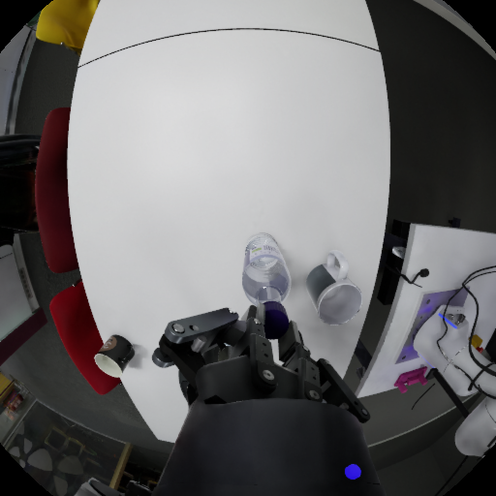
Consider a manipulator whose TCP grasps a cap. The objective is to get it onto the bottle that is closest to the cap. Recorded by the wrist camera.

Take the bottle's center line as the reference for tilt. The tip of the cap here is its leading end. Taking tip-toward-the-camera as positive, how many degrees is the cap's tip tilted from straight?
-13 degrees
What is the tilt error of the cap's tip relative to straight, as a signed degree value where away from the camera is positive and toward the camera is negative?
+13°
